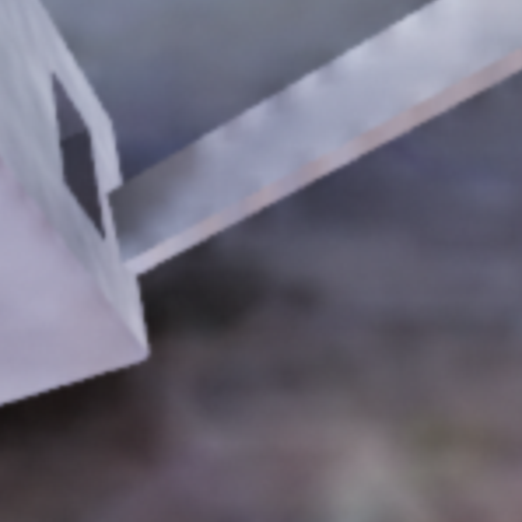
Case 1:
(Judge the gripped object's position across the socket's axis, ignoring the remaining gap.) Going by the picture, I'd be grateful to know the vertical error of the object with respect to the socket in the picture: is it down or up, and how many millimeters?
Down, 6.5 mm
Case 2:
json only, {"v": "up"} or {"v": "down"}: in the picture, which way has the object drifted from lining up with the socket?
{"v": "down"}
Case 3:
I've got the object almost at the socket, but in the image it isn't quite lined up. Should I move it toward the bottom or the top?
top
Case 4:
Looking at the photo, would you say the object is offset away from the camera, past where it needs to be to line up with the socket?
No
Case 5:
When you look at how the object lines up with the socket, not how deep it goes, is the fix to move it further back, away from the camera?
Yes
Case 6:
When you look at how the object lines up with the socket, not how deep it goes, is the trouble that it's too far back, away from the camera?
No
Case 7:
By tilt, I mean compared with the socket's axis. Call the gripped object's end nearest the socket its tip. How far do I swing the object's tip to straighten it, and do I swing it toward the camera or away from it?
10°, toward the camera
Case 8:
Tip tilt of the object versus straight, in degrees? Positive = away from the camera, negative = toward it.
+10°
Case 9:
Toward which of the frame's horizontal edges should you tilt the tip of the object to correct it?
Toward the top edge
